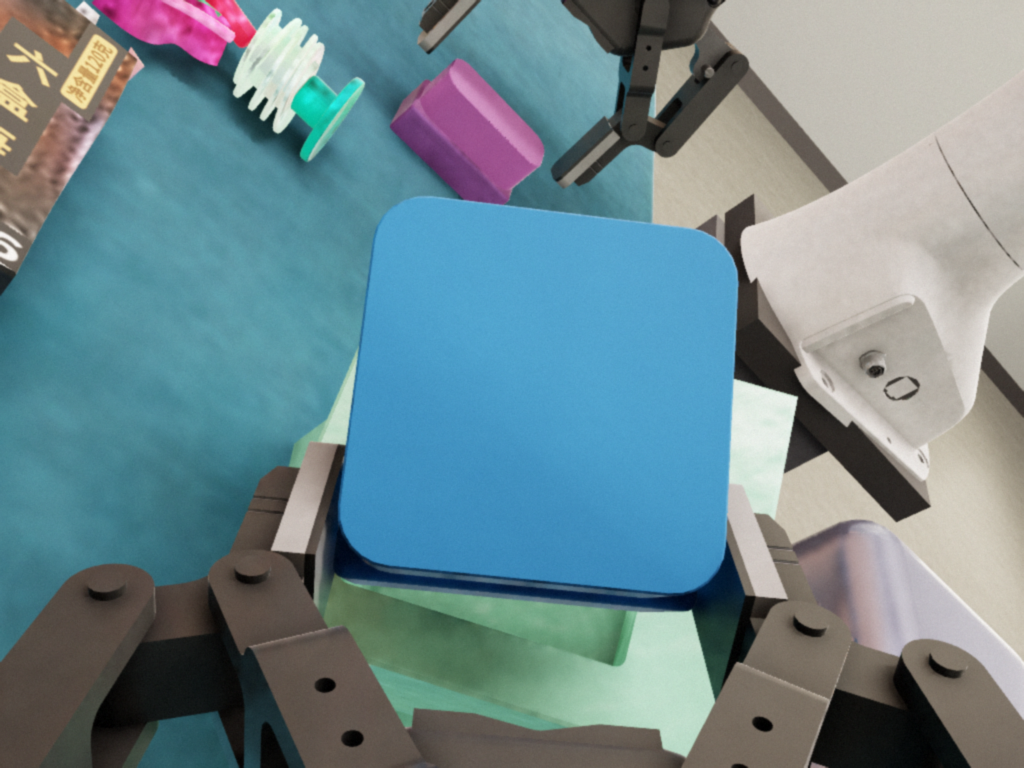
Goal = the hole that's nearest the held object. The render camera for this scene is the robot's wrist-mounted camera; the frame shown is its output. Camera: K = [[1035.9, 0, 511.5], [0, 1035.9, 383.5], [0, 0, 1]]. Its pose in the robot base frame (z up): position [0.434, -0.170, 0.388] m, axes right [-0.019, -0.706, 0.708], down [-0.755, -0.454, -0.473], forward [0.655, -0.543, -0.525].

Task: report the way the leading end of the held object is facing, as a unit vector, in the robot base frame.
[0.48, -0.57, -0.67]

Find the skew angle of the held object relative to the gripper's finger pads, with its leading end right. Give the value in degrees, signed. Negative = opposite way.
-1

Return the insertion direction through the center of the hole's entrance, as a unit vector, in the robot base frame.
[0.23, -0.66, -0.72]

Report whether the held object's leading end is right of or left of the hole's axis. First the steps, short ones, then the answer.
Leading end at [514, 447], hole at [520, 490]
Gap along the axis ≈ 23.1 mm
Pushed straight in, it lands at [509, 486]
Its miss has a component of 11.7 px left
Scale that way ≈ 4.18 px/mm
Offset = 11.7 / 4.18 = 2.8 mm
=> left

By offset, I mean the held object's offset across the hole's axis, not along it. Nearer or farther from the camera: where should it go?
nearer

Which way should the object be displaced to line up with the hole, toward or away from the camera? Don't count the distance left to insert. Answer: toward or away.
toward

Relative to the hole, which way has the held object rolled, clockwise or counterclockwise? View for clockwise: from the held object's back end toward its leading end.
counterclockwise

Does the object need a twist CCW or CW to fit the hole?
It needs a 12° twist CW.

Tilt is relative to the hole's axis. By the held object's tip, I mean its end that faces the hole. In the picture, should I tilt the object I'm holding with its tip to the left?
No

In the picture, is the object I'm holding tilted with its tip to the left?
Yes

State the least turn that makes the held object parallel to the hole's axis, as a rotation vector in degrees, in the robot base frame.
[-2, 11, -11]

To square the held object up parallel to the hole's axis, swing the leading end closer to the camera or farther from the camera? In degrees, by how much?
15° closer

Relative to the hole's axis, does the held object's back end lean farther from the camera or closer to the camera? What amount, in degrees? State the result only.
15° closer
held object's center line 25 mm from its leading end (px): [525, 426]
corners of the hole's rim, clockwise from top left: [432, 337], [686, 409], [623, 669], [337, 580]
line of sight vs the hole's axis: 22°
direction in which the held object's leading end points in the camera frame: [-0.09, 0.22, 0.97]
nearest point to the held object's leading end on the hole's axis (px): [526, 451]
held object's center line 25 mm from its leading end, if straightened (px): [520, 395]
